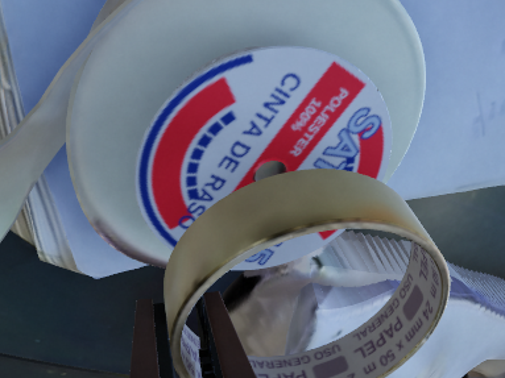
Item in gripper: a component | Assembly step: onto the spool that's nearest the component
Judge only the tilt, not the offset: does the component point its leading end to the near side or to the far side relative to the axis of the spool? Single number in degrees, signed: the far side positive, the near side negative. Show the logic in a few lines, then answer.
If it were straight, the component would be seen about 52° from end-on
It's seen about 48° from end-on
Its back end leans 52 - 48 = 4° to the near side, so its leading end points to the far side
Answer: 4
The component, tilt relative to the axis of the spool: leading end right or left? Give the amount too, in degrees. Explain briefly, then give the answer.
Leading end at x=297, y=280
20 mm back along its center line: x=315, y=330
If it were straight, that would be at x=320, y=331
The difference has a component of 3.5 px left
At about 3.61 px/mm, that's 3.5 / 3.61 = 1.0 mm
Its back end leans asin(1.0 / 20) = 3° that way, so its leading end points right
Answer: right, 3°
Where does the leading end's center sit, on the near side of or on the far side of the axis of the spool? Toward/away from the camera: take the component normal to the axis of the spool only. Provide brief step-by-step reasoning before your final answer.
Leading end at x=297, y=280, spool at x=271, y=175
Gap along the axis ≈ 20.5 mm
Pushed straight on, it lands at x=276, y=235
Its miss has a component of 56.5 px to the far side
Scale that way ≈ 2.33 px/mm
Offset = 56.5 / 2.33 = 24.2 mm
Answer: far side
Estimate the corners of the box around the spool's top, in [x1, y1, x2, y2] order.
[133, 46, 393, 272]
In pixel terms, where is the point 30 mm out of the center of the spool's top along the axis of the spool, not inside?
x=305, y=244
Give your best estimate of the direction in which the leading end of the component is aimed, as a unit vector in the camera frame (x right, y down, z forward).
[-0.29, -0.58, 0.76]
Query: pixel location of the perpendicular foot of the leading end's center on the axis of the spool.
x=293, y=219
